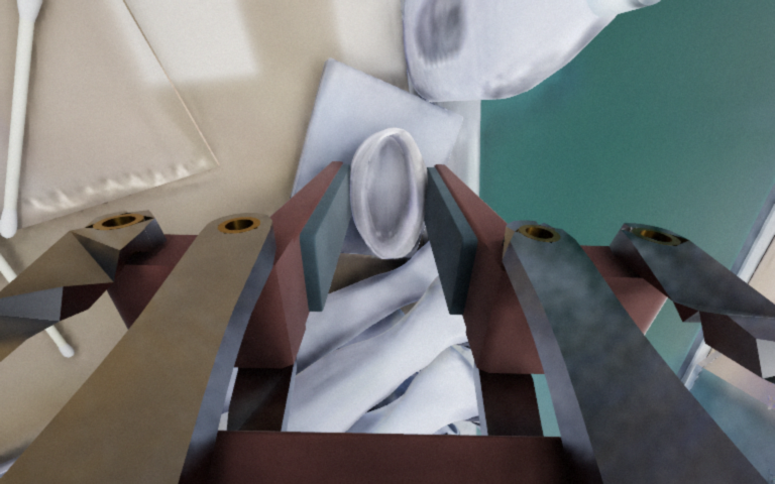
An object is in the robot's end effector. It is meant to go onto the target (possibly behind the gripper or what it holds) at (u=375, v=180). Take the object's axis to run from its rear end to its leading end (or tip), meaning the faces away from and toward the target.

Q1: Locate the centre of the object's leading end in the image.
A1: [383, 188]

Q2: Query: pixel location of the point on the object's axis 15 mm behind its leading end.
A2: [390, 199]

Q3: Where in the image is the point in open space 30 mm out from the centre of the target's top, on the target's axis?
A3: [406, 200]

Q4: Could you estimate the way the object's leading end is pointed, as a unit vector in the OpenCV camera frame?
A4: [-0.18, -0.43, 0.88]

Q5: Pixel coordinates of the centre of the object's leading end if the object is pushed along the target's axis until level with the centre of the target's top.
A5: [379, 186]

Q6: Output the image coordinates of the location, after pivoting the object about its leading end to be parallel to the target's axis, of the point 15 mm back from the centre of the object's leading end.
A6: [398, 198]

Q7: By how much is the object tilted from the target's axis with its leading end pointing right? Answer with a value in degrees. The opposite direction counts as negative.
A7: 12

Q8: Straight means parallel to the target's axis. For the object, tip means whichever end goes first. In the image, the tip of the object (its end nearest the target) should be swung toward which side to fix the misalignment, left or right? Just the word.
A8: left

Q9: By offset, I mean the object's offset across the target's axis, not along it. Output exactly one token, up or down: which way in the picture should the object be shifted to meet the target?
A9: up

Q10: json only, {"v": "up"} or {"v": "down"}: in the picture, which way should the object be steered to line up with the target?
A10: {"v": "up"}

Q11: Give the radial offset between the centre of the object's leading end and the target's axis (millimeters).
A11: 3.2 mm

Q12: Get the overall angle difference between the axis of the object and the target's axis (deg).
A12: 12°
